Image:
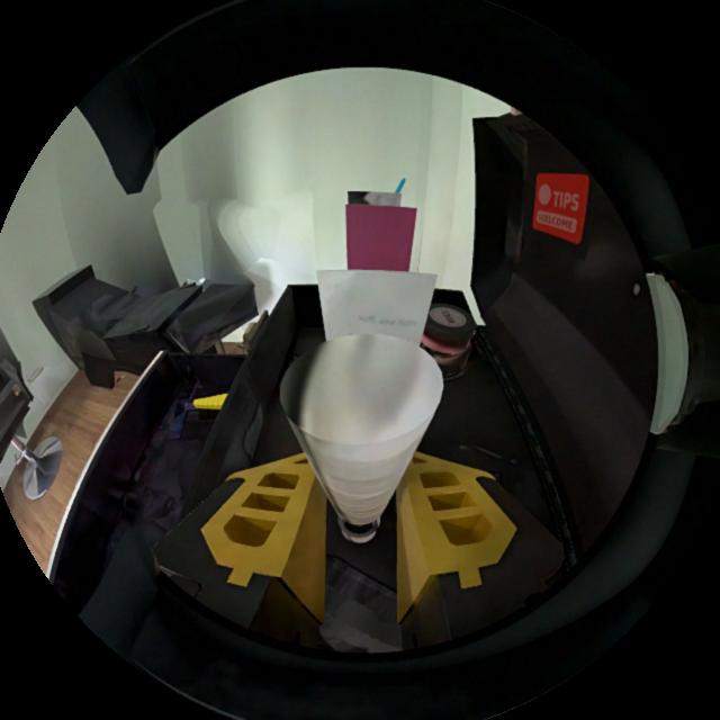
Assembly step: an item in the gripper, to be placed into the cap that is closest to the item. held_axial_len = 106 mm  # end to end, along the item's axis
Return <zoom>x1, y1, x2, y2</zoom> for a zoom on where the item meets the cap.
<zoom>290, 430, 410, 550</zoom>
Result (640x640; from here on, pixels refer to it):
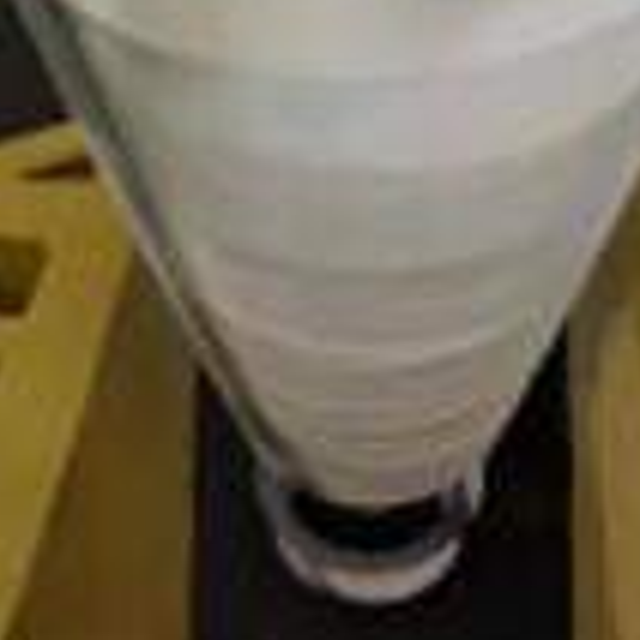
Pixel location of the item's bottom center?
(369, 433)
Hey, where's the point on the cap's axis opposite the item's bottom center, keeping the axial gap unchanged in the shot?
(370, 450)
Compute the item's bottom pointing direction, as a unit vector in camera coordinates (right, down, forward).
[-0.01, 0.72, 0.69]
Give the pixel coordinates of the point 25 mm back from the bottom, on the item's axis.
(371, 368)
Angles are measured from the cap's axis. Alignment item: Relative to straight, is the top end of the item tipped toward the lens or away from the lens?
The top end is tipped 4° toward the lens.
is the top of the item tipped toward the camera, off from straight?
yes
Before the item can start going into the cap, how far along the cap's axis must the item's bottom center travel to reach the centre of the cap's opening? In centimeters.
0.83 cm
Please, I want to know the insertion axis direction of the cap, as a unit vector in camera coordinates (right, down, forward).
[-0.02, 0.77, 0.64]
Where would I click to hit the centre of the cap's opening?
(369, 471)
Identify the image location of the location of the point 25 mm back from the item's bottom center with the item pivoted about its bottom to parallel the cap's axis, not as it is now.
(374, 349)
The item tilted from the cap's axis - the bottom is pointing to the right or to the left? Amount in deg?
0°
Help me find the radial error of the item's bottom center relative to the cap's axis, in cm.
0.18
